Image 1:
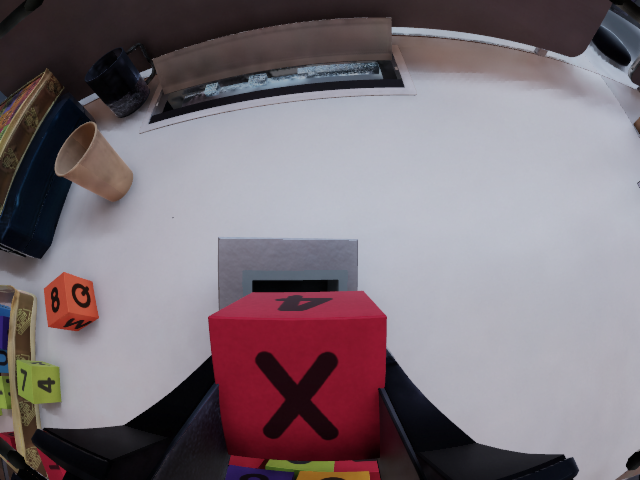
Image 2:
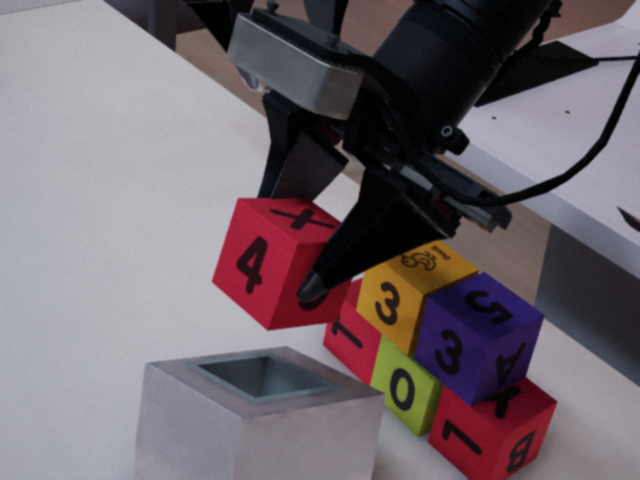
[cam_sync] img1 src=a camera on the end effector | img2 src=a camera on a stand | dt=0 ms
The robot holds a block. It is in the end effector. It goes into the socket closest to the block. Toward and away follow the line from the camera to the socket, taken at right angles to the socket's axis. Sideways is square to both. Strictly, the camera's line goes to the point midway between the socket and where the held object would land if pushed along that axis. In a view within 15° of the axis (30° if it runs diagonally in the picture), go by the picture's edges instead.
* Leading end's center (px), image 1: (308, 345)
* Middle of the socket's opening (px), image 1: (296, 322)
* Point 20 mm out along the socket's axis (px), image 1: (302, 332)
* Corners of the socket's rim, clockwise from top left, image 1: (252, 280), (338, 279), (337, 359), (254, 364)
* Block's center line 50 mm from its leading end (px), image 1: (298, 399)
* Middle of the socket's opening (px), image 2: (262, 375)
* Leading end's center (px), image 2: (274, 302)
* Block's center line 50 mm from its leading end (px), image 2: (302, 219)
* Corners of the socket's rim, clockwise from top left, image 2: (196, 365), (268, 356), (327, 386), (255, 397)
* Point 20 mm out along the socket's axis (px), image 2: (267, 340)
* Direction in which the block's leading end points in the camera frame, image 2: [-0.31, 0.88, 0.35]
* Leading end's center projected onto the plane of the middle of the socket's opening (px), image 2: (263, 375)
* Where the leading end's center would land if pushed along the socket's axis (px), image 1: (295, 323)

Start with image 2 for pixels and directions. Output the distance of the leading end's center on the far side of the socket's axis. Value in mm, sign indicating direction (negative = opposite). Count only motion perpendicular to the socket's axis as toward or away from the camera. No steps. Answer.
-0.3

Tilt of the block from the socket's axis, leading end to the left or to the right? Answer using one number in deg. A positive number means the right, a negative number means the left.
-10

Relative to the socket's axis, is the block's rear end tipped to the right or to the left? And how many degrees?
Right, 10°

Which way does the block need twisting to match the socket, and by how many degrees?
Clockwise, 2°

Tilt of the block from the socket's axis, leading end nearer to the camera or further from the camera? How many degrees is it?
Further, 11°

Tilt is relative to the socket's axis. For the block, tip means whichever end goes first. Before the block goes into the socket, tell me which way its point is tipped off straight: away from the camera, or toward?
Away
